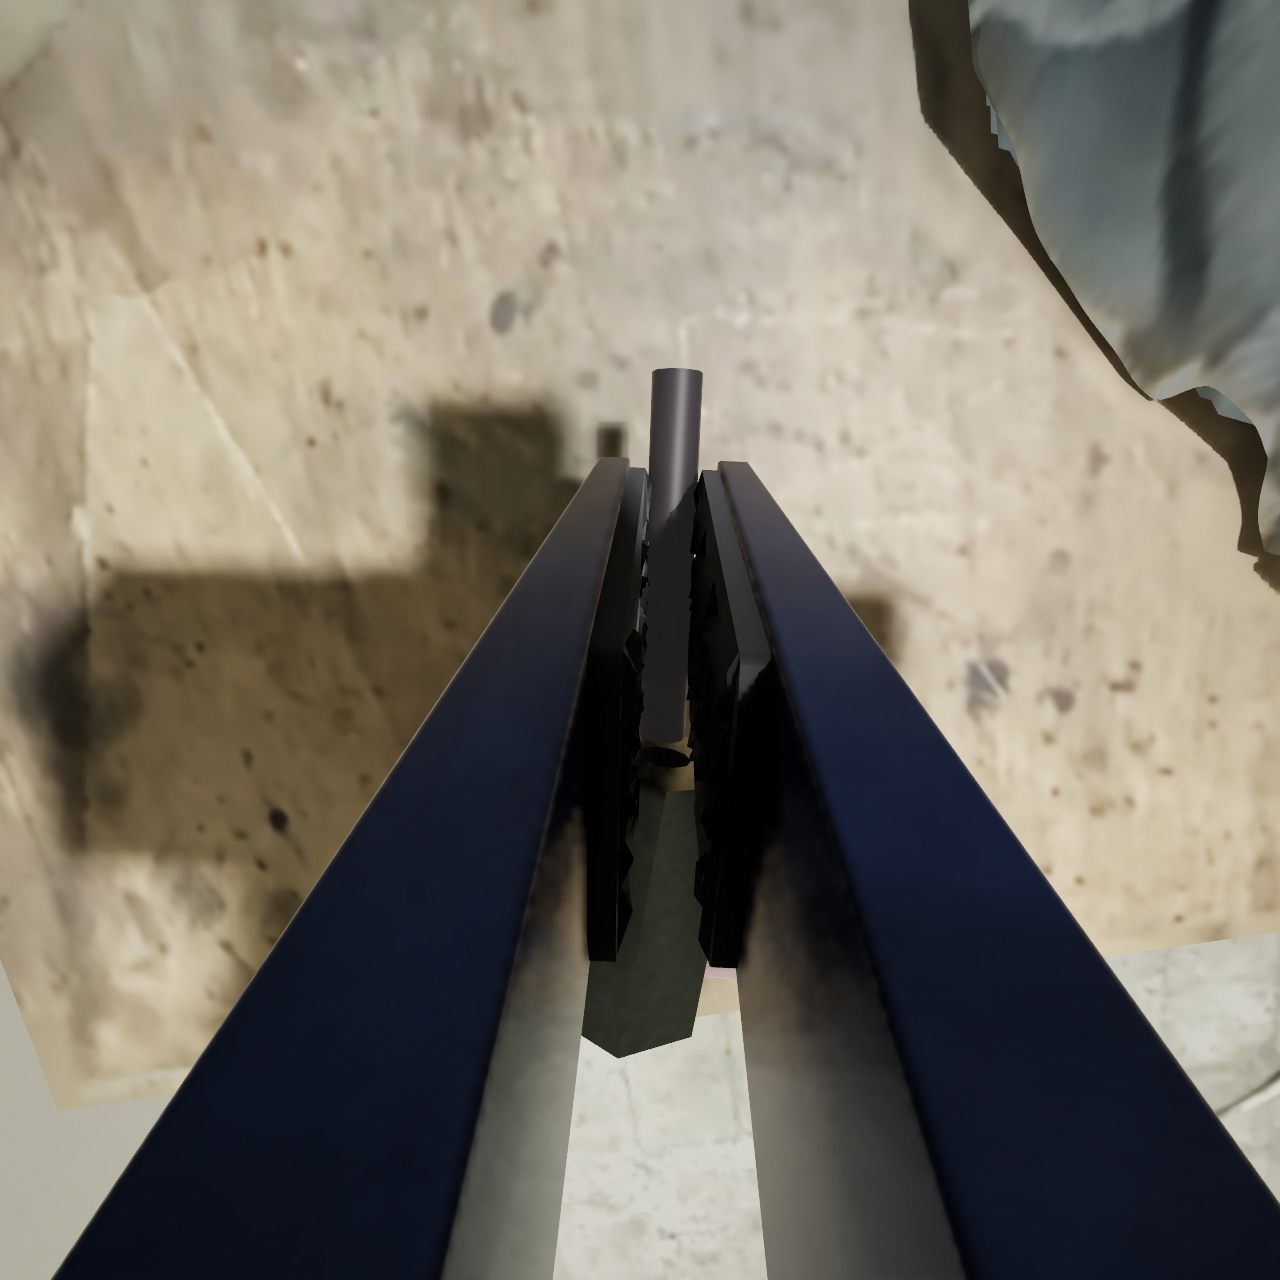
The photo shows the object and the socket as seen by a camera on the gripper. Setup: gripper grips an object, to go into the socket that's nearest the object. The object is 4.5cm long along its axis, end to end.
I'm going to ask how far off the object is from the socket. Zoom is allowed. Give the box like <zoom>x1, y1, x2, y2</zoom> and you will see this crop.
<zoom>510, 500, 860, 850</zoom>
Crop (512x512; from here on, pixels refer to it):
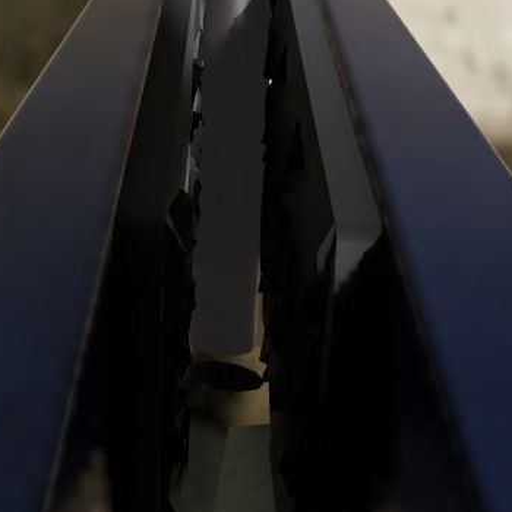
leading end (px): (222, 344)
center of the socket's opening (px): (226, 375)
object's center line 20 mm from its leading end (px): (232, 122)
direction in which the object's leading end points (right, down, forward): [-0.03, 0.98, 0.21]
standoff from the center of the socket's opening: 1 mm
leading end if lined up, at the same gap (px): (228, 363)
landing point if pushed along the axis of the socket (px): (220, 356)
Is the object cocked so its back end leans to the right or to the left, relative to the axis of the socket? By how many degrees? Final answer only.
7 deg left
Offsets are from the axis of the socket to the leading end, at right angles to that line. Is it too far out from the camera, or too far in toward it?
Too far out from the camera, 4 mm.
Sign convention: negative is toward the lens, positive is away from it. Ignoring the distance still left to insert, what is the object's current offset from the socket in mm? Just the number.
4
